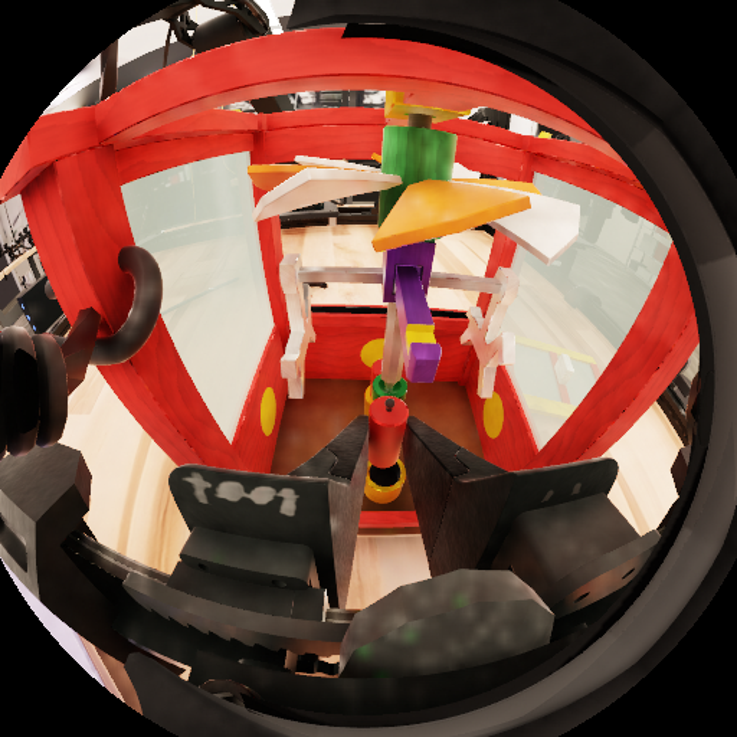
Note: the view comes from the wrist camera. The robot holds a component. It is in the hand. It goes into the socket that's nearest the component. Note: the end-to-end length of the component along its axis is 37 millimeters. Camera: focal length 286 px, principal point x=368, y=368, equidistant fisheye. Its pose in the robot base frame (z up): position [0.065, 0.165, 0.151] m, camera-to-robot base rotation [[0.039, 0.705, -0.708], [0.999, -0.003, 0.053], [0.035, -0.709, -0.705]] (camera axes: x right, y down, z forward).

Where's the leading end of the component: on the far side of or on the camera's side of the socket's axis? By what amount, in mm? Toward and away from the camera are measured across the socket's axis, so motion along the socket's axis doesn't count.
Far side, 2.1 mm
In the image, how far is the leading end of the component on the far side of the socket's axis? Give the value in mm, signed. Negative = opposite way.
+2.1
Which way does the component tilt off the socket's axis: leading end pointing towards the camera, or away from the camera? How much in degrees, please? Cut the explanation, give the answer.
Towards, 2°
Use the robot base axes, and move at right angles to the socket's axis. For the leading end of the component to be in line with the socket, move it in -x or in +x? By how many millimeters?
+x, 2.6 mm
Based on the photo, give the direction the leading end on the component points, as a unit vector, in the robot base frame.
[0.03, 0.00, -1.00]
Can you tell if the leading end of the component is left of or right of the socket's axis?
Left
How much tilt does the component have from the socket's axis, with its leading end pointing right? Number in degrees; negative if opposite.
+1
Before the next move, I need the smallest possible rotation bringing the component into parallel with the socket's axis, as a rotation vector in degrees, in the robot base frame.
[0, 2, 0]
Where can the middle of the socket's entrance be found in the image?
x=385, y=472
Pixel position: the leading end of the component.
x=382, y=454
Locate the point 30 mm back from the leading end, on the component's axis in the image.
x=388, y=413
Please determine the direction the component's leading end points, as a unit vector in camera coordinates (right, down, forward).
[-0.03, 0.73, 0.68]
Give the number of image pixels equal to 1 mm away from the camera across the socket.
1.9
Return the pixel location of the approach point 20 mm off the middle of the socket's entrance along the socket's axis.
x=389, y=452
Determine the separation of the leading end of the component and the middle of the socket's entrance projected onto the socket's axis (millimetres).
12.9 mm
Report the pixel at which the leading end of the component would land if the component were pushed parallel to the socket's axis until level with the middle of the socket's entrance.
x=380, y=467
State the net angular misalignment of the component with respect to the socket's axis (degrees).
2°
